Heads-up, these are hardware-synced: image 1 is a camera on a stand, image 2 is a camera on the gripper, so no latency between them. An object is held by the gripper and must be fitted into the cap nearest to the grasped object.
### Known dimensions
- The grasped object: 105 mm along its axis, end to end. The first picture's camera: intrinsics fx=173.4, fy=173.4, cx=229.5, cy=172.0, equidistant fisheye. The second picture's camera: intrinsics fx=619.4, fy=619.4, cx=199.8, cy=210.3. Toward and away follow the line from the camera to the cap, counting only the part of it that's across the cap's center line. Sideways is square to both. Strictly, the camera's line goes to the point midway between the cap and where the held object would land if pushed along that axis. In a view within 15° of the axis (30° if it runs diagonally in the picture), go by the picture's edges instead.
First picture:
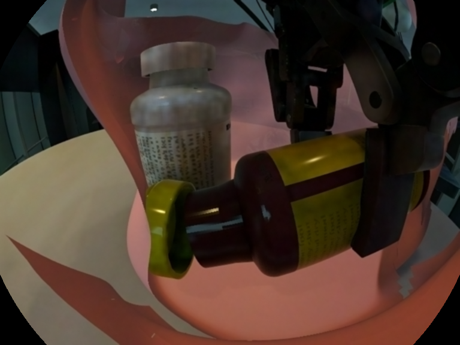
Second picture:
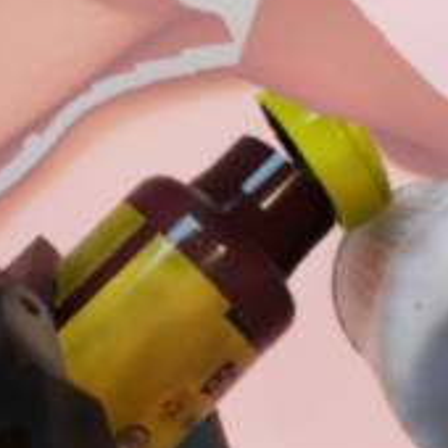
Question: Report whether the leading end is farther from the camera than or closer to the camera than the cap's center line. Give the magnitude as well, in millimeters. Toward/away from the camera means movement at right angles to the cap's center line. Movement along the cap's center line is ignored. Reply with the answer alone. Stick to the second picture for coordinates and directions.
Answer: 0.2 mm farther
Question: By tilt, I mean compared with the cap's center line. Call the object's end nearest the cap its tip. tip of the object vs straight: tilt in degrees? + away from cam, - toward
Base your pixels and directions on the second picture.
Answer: +13°
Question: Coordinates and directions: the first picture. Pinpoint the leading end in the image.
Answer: (200, 229)
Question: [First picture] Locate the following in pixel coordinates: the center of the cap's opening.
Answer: (186, 231)
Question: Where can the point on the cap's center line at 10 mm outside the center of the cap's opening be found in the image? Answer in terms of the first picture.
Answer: (210, 233)
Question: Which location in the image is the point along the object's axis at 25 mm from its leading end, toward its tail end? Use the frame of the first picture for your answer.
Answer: (261, 215)
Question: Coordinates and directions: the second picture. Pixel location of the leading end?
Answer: (285, 182)
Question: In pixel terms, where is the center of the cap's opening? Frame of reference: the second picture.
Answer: (300, 164)
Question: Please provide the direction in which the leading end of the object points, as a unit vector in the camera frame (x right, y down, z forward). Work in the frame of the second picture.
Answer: [0.71, -0.70, 0.13]
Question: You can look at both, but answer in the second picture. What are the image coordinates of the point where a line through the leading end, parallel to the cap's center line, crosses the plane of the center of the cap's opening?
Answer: (304, 170)
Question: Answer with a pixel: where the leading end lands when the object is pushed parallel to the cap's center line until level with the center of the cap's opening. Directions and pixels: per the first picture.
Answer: (187, 228)
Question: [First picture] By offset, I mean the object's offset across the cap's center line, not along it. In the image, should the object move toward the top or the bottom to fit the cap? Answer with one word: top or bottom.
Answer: bottom
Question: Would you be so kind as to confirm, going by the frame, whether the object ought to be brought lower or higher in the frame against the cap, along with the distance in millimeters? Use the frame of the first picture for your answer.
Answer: Lower, 1.2 mm
